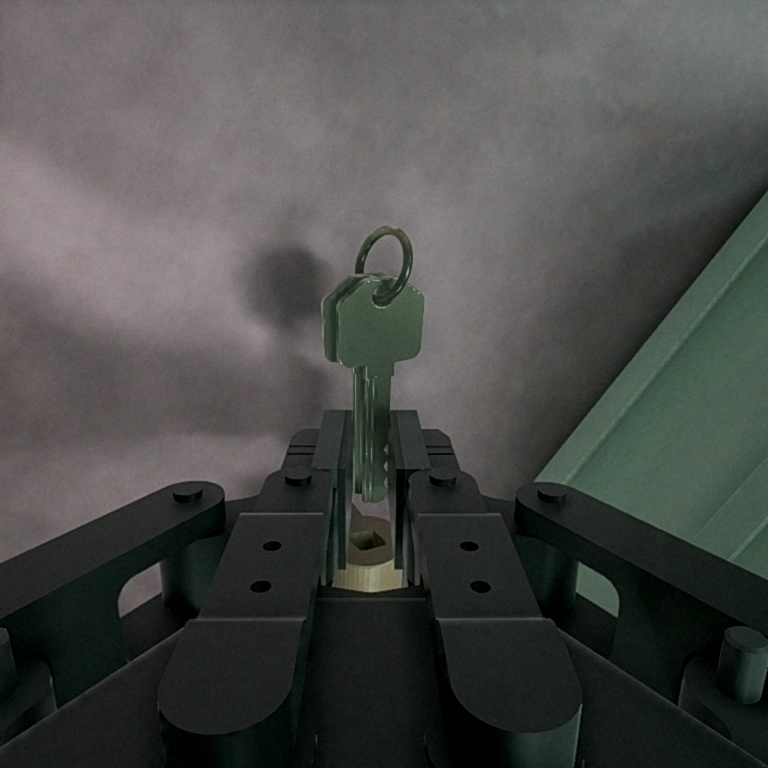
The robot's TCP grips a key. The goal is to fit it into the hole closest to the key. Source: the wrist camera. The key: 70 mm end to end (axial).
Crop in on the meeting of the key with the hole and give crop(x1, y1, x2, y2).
crop(270, 390, 480, 600)
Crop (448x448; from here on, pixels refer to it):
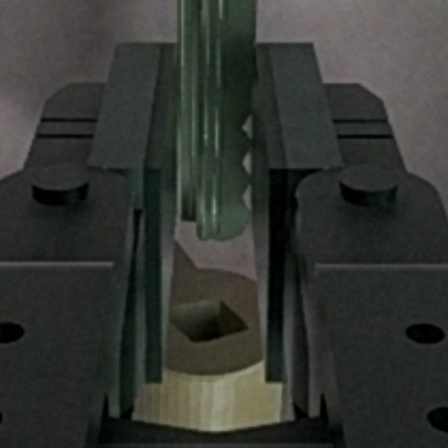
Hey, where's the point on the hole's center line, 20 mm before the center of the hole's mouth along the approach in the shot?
[210, 180]
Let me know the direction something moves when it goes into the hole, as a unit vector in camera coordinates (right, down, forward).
[-0.04, 0.89, 0.46]
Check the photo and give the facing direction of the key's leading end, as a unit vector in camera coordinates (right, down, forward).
[-0.03, 0.88, 0.47]
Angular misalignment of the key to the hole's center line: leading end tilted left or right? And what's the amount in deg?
Right, 1°
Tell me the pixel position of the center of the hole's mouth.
[205, 319]
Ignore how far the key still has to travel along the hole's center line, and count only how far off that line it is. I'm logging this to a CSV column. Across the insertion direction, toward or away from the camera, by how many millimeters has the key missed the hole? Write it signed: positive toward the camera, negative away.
-8.4
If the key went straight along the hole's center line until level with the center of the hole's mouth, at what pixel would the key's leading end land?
[208, 273]
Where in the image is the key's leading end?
[210, 229]
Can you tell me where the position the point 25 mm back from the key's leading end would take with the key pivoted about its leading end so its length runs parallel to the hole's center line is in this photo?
[217, 51]
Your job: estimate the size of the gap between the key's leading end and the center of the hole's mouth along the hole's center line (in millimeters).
6.9 mm
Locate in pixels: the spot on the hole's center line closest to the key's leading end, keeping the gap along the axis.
[207, 273]
